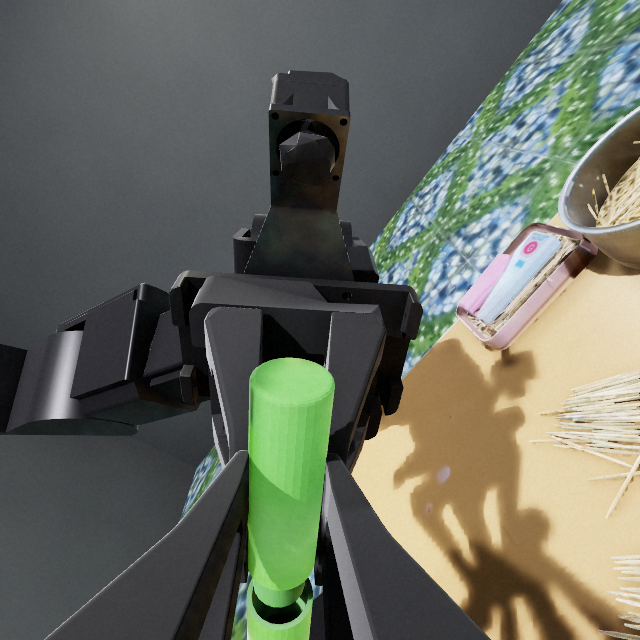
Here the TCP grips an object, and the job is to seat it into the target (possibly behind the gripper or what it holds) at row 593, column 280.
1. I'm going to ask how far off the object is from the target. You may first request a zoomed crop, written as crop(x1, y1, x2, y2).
crop(170, 350, 460, 640)
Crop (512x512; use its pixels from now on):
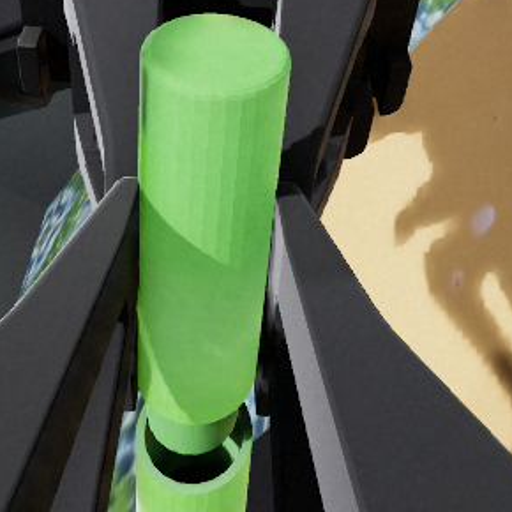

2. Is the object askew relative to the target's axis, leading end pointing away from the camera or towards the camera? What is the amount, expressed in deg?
Towards, 1°

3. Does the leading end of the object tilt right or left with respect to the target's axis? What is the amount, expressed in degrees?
Left, 1°

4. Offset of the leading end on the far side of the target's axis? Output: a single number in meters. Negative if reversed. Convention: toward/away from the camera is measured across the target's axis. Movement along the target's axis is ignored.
+0.002

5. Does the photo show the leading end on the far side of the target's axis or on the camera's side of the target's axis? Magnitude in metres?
Far side, 0.002 m

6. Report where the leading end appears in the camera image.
(192,408)

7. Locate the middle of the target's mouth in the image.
(194,430)

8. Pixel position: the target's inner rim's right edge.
(244,430)

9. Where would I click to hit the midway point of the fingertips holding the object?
(196,393)

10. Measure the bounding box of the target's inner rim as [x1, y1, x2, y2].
[144, 383, 243, 483]

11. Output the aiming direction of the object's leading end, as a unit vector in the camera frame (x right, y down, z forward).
[-0.08, 0.91, 0.40]

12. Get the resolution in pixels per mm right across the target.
6.2

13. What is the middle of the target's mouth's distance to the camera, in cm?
14.2 cm

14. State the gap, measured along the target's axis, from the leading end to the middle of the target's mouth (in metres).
0.003 m

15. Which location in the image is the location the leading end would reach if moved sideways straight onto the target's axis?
(194,419)

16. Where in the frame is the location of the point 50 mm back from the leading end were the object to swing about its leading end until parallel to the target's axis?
(203,168)

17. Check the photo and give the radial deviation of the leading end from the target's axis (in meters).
0.002 m
